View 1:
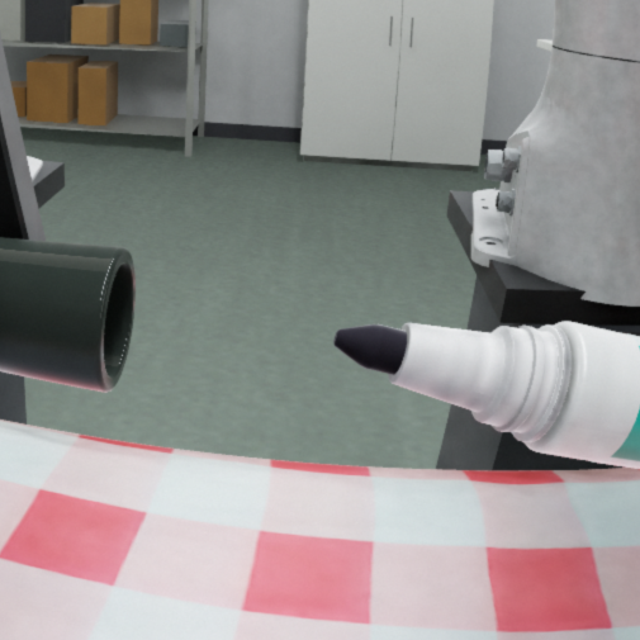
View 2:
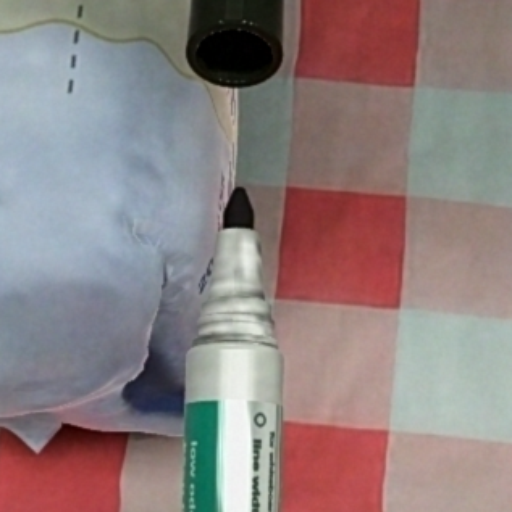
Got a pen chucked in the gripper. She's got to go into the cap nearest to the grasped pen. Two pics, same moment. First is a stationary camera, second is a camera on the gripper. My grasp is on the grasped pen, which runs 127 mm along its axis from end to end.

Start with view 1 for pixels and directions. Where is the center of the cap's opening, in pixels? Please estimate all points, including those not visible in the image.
(119, 320)
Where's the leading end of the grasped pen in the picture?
(335, 337)
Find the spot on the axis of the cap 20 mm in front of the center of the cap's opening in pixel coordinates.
(300, 339)
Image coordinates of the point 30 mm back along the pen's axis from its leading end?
(569, 390)
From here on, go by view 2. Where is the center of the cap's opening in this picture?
(234, 57)
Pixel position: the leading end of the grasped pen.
(239, 188)
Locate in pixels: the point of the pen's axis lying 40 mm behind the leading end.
(233, 434)
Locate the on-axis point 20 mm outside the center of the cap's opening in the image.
(228, 164)
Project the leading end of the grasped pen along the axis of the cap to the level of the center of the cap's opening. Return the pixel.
(246, 59)
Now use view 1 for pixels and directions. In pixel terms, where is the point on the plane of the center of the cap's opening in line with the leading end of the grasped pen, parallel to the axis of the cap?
(123, 315)
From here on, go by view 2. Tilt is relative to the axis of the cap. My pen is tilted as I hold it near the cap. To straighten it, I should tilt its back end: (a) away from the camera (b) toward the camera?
b
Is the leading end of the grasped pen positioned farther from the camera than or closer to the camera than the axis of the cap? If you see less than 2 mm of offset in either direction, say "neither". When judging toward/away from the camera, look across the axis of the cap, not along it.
neither
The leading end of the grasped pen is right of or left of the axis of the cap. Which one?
Right
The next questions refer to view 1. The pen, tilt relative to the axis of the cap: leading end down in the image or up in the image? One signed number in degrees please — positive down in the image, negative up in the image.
-10
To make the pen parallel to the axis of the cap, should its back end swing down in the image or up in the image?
Up
